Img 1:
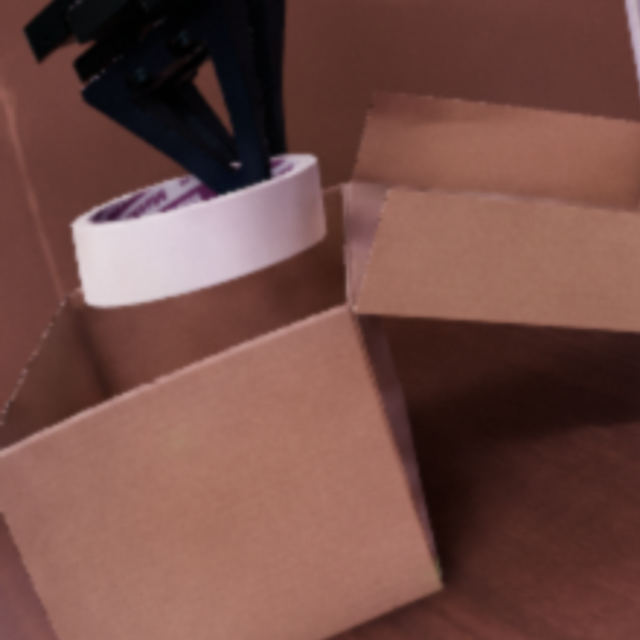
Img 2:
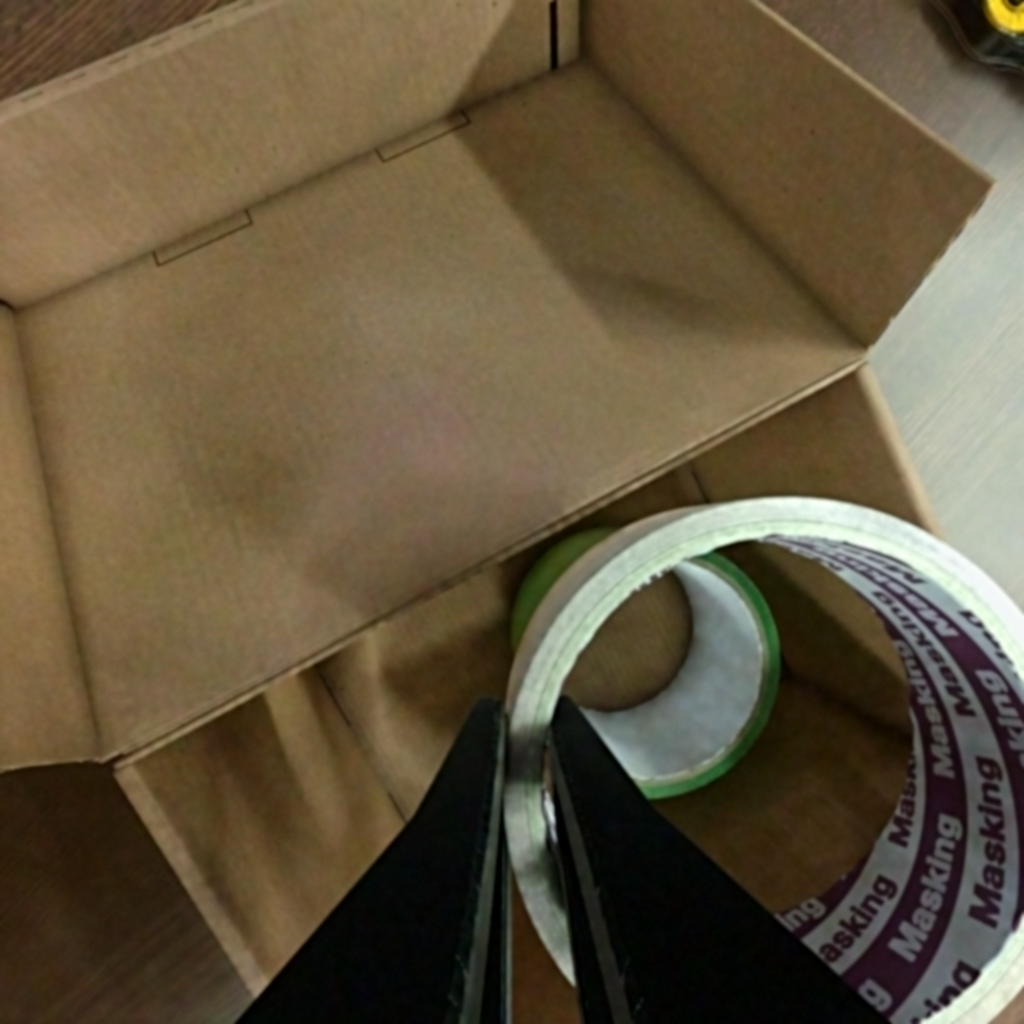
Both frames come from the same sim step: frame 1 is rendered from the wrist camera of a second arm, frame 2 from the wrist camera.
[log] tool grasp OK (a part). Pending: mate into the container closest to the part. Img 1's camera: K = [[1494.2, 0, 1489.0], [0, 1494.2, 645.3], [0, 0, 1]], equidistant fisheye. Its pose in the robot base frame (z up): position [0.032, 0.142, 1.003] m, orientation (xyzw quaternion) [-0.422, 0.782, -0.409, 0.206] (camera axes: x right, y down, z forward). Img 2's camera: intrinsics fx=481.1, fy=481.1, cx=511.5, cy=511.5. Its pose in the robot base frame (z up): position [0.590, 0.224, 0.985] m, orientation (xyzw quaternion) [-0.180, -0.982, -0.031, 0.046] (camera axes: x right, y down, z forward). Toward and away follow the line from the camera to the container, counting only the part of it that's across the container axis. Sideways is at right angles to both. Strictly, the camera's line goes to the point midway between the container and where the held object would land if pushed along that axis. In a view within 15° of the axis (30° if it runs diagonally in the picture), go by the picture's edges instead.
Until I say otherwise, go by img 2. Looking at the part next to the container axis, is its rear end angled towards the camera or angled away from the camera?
towards
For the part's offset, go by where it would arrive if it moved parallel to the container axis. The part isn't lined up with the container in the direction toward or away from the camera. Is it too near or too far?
Too near
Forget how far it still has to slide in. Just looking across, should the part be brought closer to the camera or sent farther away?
farther away
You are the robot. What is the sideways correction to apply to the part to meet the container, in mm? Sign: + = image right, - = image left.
-24.2 mm
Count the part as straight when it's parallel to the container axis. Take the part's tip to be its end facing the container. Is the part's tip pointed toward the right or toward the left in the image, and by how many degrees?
Toward the right, 2°
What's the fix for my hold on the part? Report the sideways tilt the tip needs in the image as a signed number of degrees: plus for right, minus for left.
-2°
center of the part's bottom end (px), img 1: (205, 263)
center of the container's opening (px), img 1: (183, 297)
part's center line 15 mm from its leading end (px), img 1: (198, 219)
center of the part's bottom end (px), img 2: (723, 723)
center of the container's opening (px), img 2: (640, 796)
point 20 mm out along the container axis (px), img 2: (678, 862)
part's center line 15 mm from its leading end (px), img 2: (761, 758)
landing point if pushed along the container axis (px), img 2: (693, 696)
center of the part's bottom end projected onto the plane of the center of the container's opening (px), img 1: (215, 299)
